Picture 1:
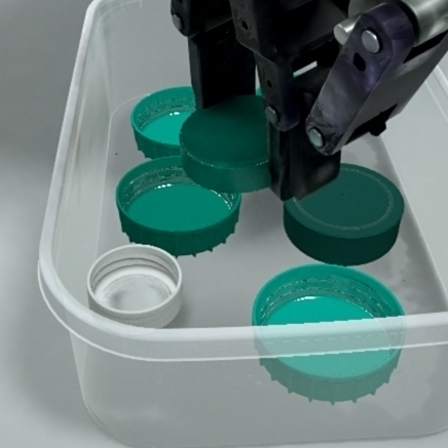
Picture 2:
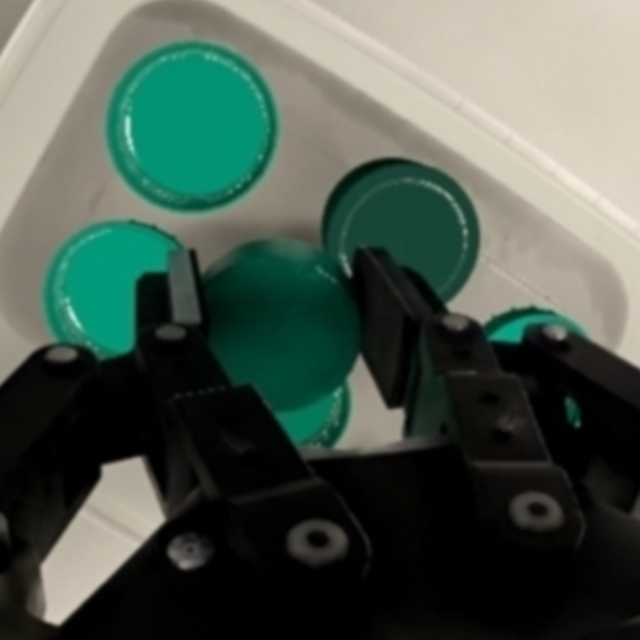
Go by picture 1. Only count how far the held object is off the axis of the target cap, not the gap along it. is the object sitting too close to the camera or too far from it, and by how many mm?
too far from the camera, 15.0 mm
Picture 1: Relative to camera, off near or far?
Far
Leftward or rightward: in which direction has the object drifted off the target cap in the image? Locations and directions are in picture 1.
Rightward
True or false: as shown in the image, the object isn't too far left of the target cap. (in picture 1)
True
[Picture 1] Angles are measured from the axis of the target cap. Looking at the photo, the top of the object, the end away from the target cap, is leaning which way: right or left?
left
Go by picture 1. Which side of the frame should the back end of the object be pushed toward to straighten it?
Right
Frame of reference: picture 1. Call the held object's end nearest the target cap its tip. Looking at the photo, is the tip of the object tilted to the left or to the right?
To the right.
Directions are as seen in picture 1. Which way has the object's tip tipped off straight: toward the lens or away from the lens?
Away from the lens, by 3°.
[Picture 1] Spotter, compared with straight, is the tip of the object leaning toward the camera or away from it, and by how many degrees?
Away from the camera, 3°
